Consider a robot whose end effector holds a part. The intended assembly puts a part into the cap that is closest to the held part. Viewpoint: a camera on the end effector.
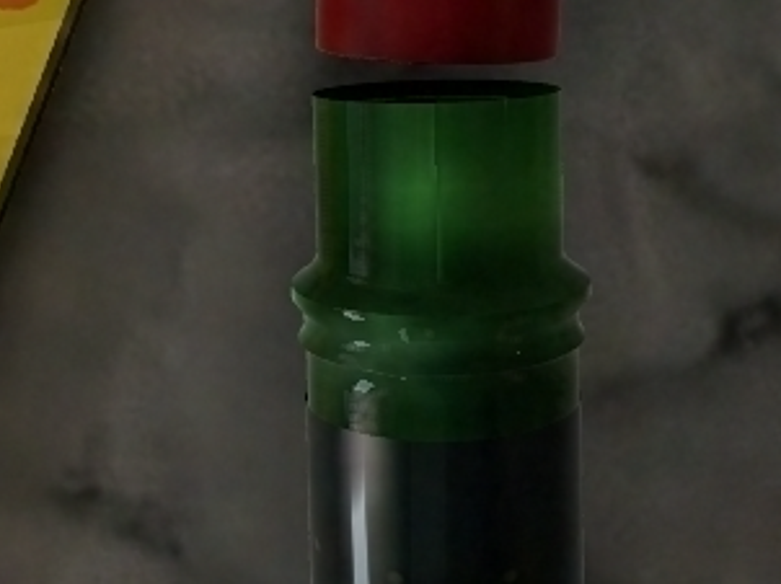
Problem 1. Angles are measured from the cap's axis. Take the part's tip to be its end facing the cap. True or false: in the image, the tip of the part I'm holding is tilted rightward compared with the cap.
False

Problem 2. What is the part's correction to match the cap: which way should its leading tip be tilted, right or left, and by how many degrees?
Right, 3 degrees

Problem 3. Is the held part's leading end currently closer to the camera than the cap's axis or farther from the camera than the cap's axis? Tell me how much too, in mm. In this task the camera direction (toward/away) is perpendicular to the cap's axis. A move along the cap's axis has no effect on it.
Unclear from this view: somewhere between 15 mm closer and 5 mm closer. A closer look or another angle would help.

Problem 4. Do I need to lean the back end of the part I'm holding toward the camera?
No.
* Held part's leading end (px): [436, 90]
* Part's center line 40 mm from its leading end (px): [445, 519]
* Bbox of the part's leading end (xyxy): [312, 79, 561, 103]
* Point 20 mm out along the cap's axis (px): [429, 251]
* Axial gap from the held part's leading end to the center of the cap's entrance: 3 mm
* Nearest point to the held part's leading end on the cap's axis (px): [435, 76]
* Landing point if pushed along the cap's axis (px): [437, 60]
